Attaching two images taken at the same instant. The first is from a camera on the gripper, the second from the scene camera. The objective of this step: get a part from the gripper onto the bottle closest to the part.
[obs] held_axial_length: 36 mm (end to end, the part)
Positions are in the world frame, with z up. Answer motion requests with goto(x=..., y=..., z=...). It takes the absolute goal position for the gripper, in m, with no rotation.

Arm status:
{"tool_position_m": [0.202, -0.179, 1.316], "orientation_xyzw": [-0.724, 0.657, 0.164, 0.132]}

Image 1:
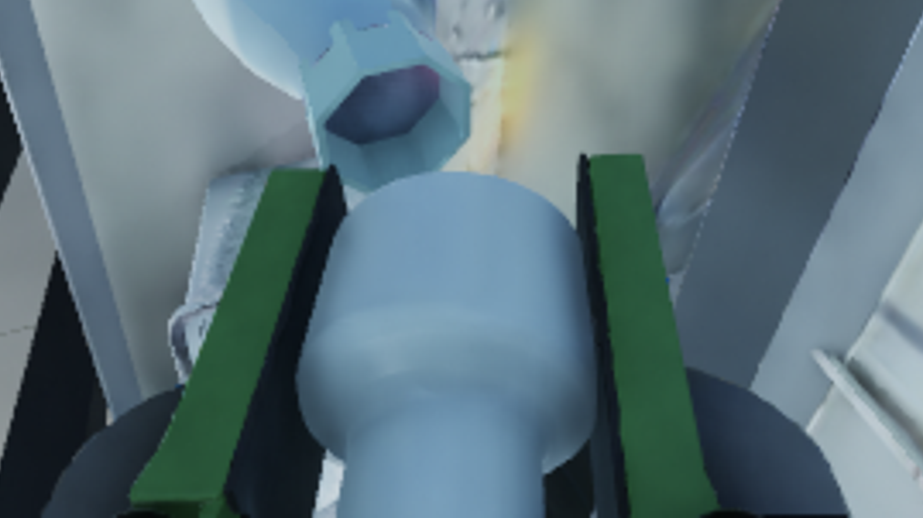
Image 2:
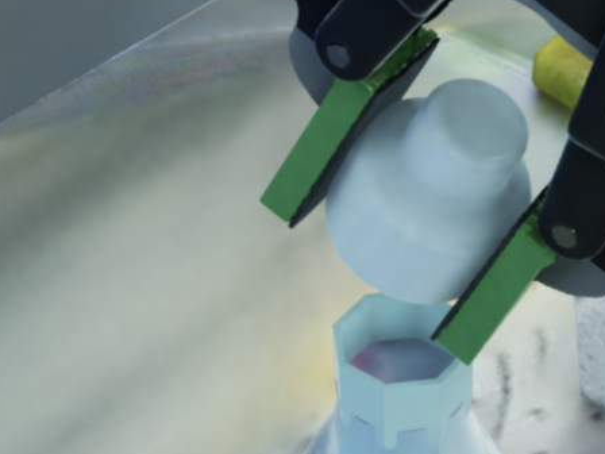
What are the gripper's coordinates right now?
[0.202, -0.179, 1.316]

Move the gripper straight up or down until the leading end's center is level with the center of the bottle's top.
goto(x=0.202, y=-0.179, z=1.289)
